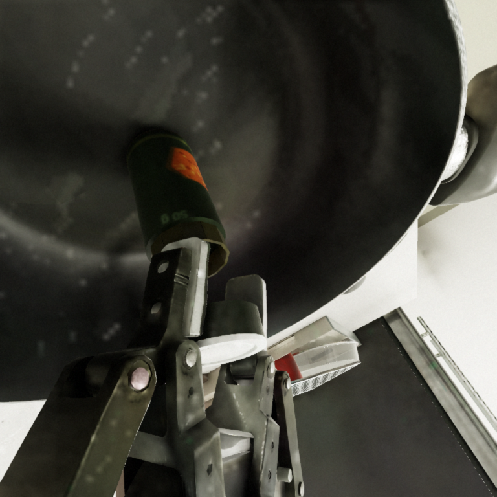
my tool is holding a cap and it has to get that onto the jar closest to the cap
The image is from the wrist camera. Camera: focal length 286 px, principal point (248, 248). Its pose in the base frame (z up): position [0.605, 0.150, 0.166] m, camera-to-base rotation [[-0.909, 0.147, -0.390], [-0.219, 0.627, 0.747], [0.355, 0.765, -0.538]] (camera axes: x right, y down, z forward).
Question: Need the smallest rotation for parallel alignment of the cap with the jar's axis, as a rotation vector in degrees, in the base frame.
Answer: [5, -7, 0]
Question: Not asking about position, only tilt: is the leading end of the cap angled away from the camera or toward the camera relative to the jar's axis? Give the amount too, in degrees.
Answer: Toward, 3°
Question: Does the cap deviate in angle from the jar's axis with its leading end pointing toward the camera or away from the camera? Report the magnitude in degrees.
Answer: Toward, 3°
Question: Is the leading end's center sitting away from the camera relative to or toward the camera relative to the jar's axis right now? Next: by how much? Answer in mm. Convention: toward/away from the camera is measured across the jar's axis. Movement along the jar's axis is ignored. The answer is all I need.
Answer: Away, 2.4 mm
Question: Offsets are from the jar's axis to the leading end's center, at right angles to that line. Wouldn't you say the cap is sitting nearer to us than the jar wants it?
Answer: No
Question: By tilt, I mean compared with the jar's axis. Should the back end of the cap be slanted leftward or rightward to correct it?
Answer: It should be slanted rightward.
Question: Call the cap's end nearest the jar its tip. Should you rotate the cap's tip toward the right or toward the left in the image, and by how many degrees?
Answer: Toward the left, 7°
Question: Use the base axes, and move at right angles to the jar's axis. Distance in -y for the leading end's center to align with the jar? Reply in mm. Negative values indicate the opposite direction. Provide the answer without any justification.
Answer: 2.2
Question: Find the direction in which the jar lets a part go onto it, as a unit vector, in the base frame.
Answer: [0.00, 0.00, -1.00]
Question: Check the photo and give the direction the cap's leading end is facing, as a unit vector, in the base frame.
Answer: [-0.11, -0.08, -0.99]
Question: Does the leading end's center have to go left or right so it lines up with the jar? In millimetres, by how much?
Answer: Left, 0.6 mm
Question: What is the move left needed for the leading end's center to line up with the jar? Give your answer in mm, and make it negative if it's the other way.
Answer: 0.6
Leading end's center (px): (213, 320)
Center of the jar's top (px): (193, 264)
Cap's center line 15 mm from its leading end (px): (219, 356)
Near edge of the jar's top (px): (186, 242)
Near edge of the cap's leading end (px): (207, 303)
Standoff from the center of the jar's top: 28.8 mm
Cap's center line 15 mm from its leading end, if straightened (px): (223, 354)
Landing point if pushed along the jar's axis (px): (195, 266)
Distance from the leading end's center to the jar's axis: 2.5 mm
